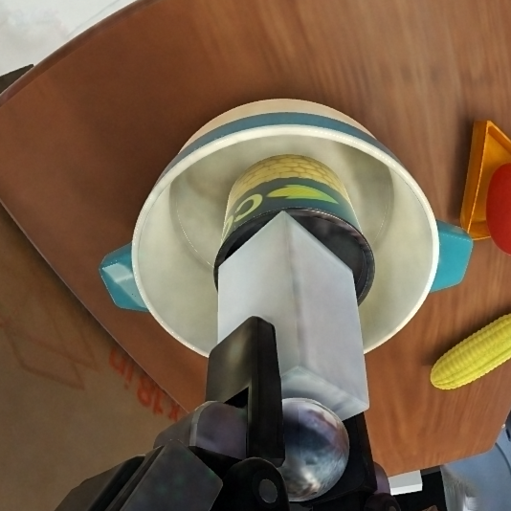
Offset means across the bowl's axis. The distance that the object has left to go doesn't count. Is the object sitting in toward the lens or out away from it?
in

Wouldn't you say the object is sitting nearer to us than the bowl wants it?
Yes

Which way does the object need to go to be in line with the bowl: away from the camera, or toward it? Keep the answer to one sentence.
It needs to go away from the camera.
